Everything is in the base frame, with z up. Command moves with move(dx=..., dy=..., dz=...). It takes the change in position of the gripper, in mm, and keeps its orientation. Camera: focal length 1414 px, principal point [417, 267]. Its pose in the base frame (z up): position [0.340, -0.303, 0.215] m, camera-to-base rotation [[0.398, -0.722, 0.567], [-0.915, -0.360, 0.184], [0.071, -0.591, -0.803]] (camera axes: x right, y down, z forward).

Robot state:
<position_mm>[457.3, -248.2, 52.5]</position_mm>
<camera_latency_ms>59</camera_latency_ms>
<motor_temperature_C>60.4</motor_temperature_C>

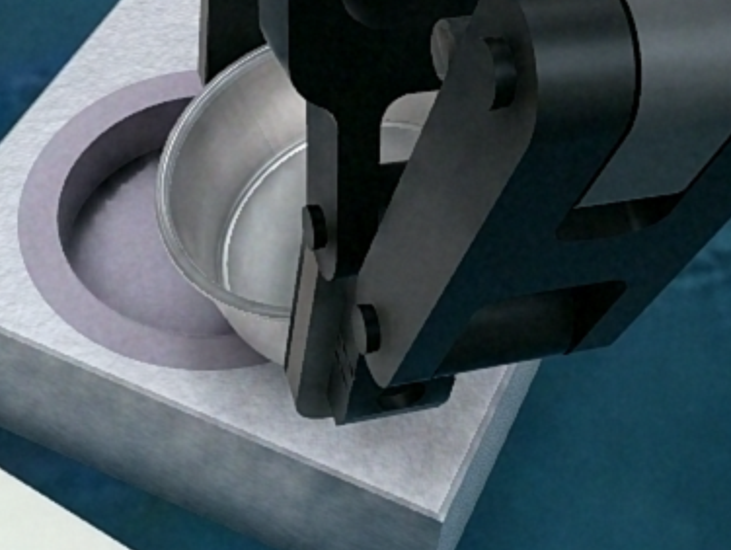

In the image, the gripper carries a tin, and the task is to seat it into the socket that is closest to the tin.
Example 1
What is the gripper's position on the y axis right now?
-248.2
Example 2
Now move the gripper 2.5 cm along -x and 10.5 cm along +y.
move(dx=-25.0, dy=105.0, dz=0.0)
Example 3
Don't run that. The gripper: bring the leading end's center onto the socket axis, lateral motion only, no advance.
move(dx=1.9, dy=26.9, dz=0.0)
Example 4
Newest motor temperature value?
60.4 C
